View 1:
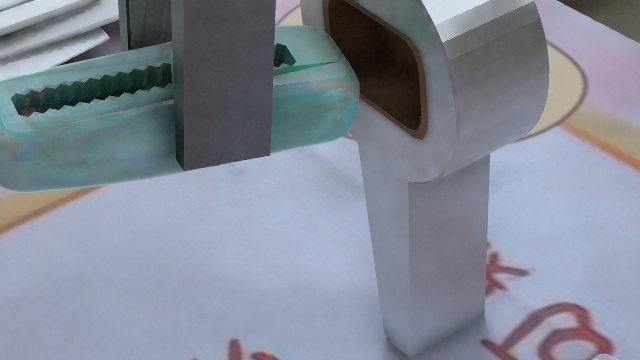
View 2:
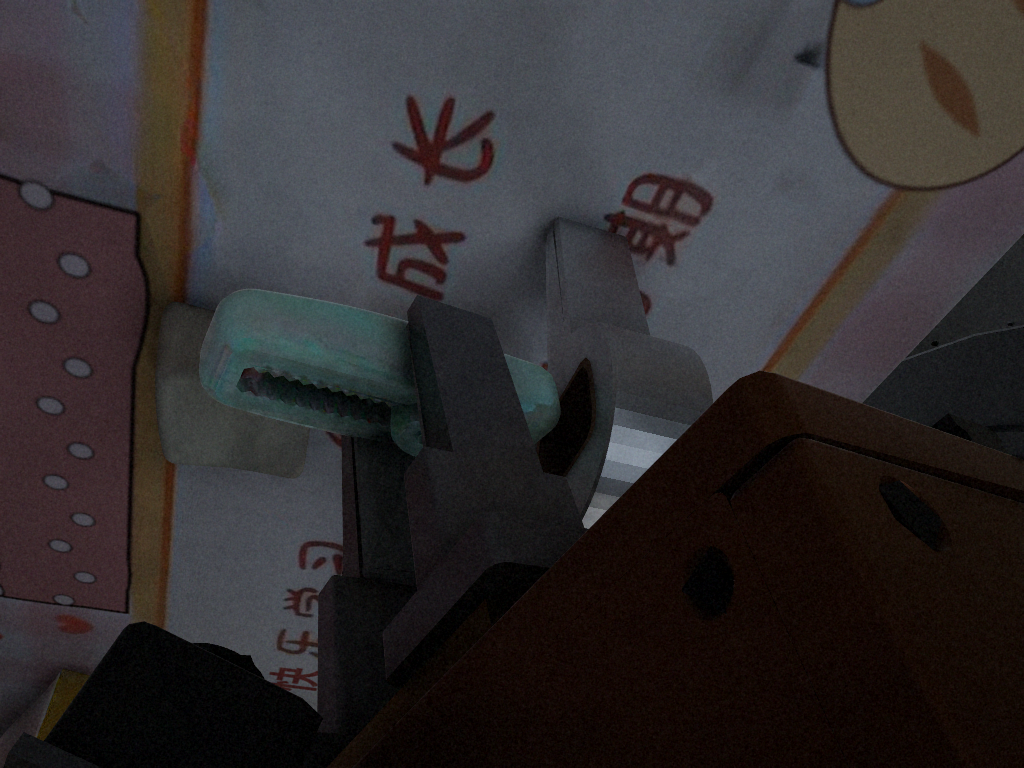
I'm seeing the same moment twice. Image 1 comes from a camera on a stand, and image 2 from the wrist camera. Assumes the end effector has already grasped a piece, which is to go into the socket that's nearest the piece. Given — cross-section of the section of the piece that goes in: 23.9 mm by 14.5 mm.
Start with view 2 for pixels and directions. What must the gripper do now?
Swing the piece's rear end 13 degrees away from the camera, pivoting on its leading end. Twist it 7 degrees counterclockwise, as seen from its rear end. Move the piece 2.1 mm down in the image. Then slide it straight in.

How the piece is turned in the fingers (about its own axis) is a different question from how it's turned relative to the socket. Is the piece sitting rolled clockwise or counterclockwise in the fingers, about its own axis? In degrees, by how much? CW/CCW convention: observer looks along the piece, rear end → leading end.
clockwise, 11 degrees
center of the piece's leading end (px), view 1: (345, 75)
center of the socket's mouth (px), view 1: (373, 62)
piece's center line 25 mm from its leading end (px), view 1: (222, 97)
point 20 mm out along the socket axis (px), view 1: (286, 102)
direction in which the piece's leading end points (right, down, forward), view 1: [0.91, -0.19, 0.37]
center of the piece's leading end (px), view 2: (541, 419)
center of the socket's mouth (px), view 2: (563, 434)
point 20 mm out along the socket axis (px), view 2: (475, 414)
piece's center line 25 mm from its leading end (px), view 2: (437, 394)
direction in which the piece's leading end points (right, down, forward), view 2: [0.86, 0.22, 0.46]
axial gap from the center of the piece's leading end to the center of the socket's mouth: 5.5 mm
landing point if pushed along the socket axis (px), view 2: (565, 425)
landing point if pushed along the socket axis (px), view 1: (368, 64)

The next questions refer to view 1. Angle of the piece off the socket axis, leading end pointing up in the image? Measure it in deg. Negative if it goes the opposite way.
-13

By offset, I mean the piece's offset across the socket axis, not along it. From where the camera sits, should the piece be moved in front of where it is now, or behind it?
in front

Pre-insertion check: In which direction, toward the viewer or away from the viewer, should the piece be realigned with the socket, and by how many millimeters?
Toward the viewer, 2.1 mm
